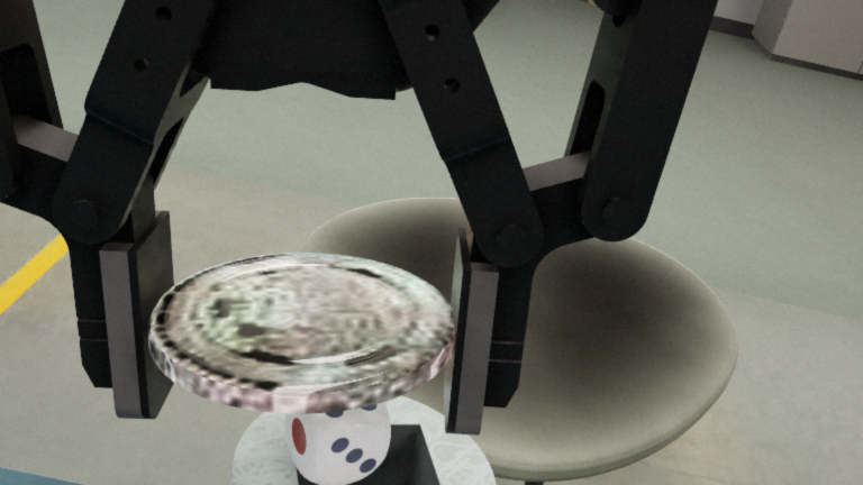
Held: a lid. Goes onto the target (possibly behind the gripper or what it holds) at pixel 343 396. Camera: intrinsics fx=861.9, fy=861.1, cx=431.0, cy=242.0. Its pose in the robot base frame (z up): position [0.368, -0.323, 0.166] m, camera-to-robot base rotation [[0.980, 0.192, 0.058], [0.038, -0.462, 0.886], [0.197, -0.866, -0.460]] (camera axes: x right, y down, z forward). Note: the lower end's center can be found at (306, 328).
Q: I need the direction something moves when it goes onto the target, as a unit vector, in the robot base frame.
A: [0.00, 0.00, -1.00]
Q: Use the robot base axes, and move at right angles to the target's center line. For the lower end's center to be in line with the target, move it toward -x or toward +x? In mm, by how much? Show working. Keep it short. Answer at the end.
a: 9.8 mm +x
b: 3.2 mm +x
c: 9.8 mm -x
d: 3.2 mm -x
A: Move to the right ≈ 9.8 mm, along [1.00, 0.04, 0.00]
Move away from the viewer ≈ -0.3 mm, along [-0.04, 1.00, 0.00]
x: 9.8 × 1.0 + -0.3 × -0.04 = 9.8 mm
Answer: a
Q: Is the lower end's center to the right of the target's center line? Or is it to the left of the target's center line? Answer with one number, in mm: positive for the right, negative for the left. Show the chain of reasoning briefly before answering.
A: Lower end at (306, 328), target at (343, 396)
Gap along the axis ≈ 15.0 mm
Pushed straight on, it lands at (296, 387)
Its miss has a component of 47.3 px to the left
Scale that way ≈ 4.85 px/mm
Offset = 47.3 / 4.85 = 9.8 mm
Answer: -9.8
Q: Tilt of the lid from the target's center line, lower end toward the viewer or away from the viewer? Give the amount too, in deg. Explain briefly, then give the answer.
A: Lower end at (306, 328)
10 mm back along its center line: (306, 283)
If it were straight, that would be at (312, 286)
The difference has a component of 2.6 px away from the viewer
At about 2.71 px/mm, that's 2.6 / 2.71 = 1.0 mm
Its rear end leans asin(1.0 / 10) = 6° that way, so its lower end points toward the viewer
Answer: toward, 6°
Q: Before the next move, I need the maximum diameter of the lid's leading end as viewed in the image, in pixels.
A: 307 px
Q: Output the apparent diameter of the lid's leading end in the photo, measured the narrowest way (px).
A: 147 px
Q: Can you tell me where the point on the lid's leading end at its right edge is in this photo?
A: (455, 335)
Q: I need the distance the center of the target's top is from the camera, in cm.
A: 18.3 cm
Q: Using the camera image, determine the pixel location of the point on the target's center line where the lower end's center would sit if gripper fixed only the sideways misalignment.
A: (354, 337)
